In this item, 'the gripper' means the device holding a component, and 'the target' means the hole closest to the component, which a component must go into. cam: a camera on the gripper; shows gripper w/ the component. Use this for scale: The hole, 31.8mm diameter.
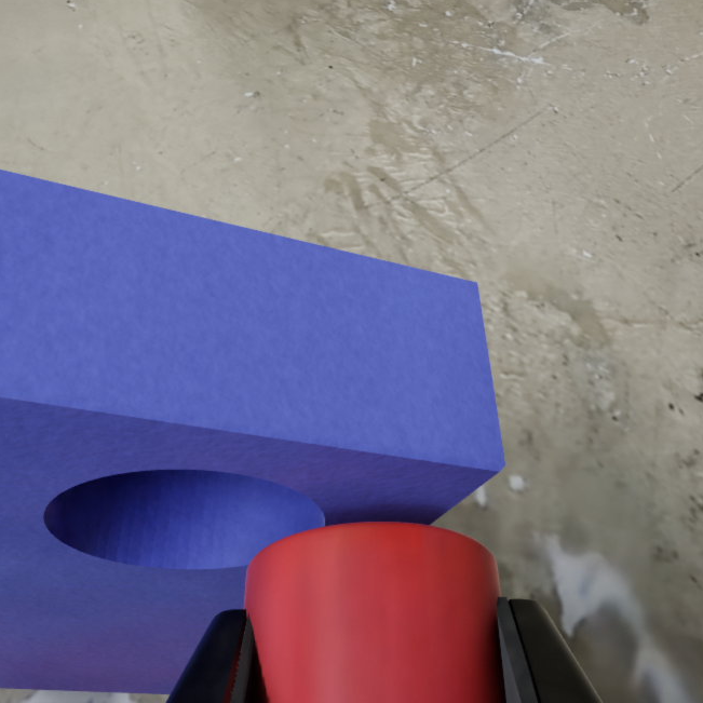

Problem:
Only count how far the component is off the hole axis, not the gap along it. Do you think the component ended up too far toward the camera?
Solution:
No

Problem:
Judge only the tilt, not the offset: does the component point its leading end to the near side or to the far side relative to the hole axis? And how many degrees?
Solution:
2° to the far side

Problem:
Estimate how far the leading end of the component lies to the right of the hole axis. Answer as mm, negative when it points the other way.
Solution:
22

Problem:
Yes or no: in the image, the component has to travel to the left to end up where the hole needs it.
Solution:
Yes

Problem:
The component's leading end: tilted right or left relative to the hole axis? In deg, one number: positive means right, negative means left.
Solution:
1

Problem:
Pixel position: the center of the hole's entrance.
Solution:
(188,525)

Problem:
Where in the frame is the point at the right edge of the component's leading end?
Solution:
(494,568)

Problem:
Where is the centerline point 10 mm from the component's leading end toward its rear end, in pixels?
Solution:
(374,662)

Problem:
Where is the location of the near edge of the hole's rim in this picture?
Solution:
(176,469)

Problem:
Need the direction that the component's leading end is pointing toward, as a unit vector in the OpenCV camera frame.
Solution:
[-0.03, -0.72, 0.69]

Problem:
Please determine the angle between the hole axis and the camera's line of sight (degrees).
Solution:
71

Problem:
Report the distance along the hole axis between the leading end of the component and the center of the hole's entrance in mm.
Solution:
4 mm

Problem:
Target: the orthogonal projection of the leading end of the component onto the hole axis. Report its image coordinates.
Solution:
(184,561)

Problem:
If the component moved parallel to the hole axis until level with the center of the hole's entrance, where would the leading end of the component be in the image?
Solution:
(370,533)
